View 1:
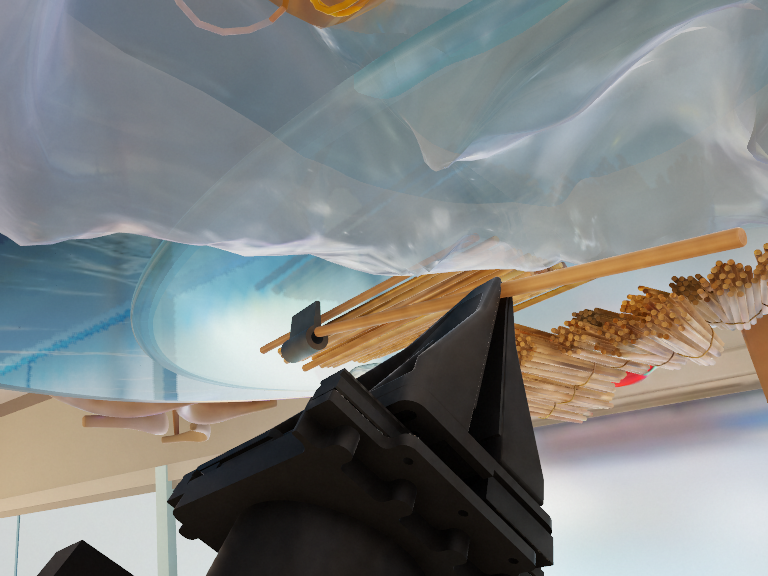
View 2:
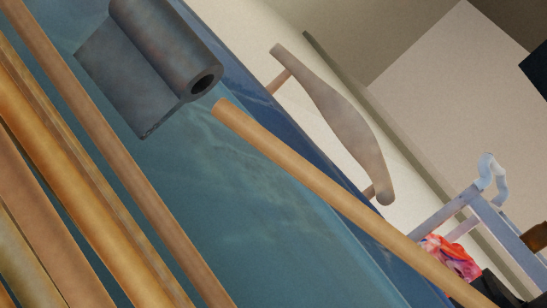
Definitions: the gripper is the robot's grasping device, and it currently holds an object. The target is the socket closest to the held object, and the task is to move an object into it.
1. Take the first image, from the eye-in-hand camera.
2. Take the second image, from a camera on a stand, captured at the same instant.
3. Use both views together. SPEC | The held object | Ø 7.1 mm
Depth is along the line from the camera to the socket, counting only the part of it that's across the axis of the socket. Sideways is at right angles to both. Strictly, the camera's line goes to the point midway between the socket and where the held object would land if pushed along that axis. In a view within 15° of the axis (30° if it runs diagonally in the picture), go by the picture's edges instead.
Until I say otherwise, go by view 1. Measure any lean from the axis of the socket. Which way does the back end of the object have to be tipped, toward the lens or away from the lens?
Away from the lens
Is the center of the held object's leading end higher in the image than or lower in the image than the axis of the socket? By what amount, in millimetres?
higher, 2.8 mm
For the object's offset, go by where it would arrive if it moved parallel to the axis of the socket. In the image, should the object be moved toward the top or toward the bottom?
Bottom
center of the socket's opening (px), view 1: x=317, y=337
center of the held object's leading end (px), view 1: x=318, y=331
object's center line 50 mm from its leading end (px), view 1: x=352, y=324
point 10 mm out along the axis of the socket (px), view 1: x=324, y=333
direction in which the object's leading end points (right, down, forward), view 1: [-0.51, 0.17, 0.84]
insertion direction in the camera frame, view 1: [-0.59, 0.34, 0.73]
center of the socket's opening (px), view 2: x=202, y=84
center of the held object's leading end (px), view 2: x=217, y=105
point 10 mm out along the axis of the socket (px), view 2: x=221, y=106
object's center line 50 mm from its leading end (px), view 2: x=339, y=198
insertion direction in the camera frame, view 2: [-0.64, -0.75, 0.16]
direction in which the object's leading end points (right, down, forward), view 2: [-0.79, -0.60, 0.11]
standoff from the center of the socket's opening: 7.6 mm
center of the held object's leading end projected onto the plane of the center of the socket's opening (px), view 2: x=203, y=88
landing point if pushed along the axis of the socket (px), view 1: x=313, y=334
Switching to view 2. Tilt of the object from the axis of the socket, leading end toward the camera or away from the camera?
toward
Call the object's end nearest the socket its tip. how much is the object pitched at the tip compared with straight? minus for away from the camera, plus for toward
+3°
